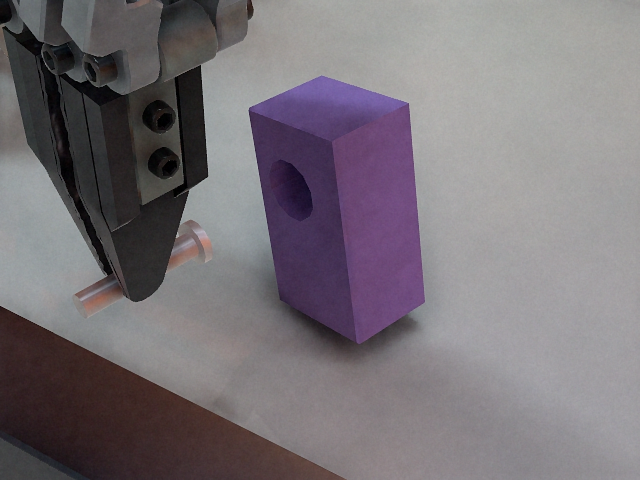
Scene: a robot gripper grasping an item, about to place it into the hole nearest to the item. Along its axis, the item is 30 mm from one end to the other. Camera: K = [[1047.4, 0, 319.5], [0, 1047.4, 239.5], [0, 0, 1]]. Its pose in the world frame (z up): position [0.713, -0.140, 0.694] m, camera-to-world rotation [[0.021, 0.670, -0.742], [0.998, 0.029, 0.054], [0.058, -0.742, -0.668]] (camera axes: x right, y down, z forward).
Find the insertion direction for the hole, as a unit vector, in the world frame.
[-0.65, 0.76, 0.00]

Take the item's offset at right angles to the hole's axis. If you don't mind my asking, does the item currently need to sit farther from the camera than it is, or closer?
farther

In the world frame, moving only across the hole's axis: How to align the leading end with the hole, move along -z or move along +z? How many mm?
-z, 4.5 mm

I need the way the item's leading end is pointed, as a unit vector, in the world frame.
[-0.65, 0.76, 0.05]

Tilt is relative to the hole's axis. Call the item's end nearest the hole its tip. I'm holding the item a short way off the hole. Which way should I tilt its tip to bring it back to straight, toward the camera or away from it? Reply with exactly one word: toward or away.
away

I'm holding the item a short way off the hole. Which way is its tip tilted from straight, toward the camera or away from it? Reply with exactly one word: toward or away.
toward
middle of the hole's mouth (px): [290, 190]
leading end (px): [199, 240]
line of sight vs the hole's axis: 59 degrees
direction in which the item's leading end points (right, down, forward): [0.75, -0.45, 0.49]
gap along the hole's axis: 30.3 mm
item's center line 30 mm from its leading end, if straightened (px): [79, 301]
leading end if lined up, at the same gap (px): [186, 243]
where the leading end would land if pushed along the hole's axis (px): [304, 185]
